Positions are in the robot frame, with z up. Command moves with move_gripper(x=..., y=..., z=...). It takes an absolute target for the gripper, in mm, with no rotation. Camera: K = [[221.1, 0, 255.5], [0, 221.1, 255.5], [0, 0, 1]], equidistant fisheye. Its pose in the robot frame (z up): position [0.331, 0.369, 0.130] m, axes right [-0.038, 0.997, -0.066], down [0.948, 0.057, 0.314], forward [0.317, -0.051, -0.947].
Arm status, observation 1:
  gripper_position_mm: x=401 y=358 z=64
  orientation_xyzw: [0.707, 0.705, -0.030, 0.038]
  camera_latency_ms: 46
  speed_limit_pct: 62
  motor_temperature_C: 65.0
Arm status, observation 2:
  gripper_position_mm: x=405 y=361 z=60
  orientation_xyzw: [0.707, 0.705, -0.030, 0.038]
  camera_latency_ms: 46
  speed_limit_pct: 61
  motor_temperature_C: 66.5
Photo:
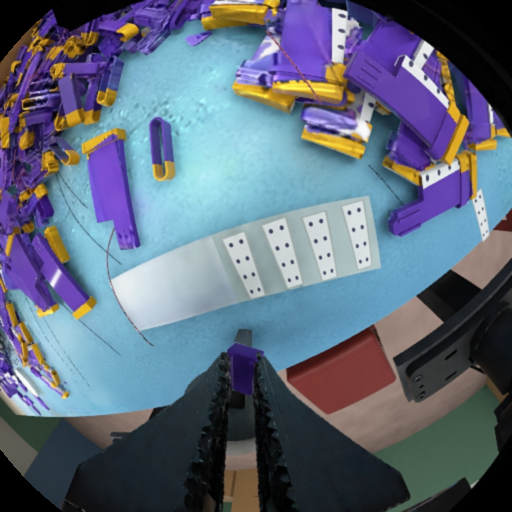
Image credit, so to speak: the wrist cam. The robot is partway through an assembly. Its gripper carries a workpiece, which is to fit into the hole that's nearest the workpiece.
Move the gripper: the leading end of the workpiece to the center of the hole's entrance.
move_gripper(x=418, y=354, z=58)
